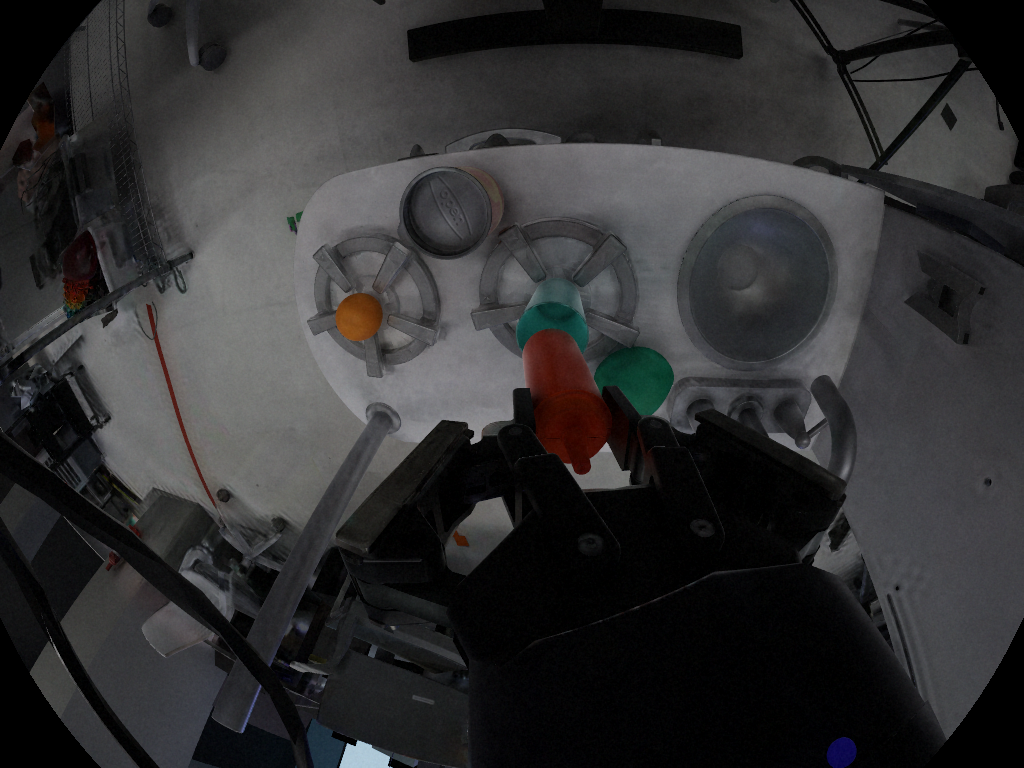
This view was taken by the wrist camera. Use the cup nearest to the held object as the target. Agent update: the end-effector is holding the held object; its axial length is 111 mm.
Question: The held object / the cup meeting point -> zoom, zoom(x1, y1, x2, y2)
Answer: zoom(420, 230, 740, 550)
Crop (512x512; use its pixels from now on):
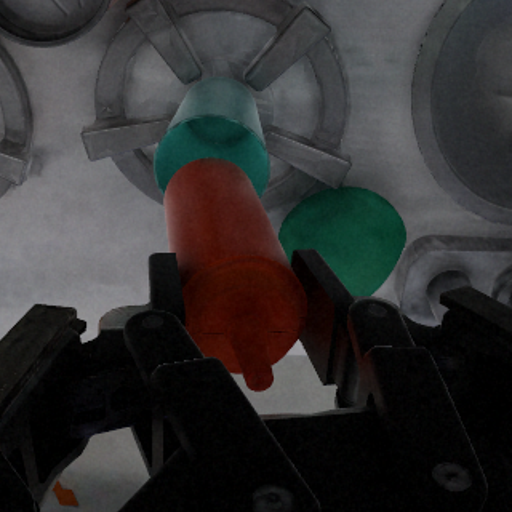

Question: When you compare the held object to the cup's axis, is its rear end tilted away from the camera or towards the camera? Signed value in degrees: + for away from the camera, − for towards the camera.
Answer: -10

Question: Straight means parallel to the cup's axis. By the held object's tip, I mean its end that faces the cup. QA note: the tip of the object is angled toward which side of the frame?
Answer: Left

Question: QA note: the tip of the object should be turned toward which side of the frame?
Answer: Right

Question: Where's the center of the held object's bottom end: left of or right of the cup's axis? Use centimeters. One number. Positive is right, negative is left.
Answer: 0.1

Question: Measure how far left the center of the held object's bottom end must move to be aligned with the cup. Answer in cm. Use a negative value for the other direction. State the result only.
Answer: 0.1

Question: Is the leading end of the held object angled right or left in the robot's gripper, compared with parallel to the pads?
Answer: right

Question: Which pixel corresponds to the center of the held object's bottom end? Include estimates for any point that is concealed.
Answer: x=209, y=200

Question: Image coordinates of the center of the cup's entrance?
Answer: x=211, y=169

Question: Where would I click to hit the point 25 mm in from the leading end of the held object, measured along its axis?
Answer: x=216, y=226

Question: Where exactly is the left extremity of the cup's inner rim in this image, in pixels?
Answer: x=155, y=162

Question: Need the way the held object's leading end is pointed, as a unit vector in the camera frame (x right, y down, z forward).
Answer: [-0.01, -0.42, 0.91]

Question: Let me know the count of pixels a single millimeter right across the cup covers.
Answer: 2.4

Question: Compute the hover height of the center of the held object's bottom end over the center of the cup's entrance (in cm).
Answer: 2.3

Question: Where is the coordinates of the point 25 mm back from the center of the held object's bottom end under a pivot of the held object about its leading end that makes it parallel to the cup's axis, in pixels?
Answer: x=204, y=235

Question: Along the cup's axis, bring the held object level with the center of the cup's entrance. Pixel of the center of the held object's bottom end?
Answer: x=212, y=173
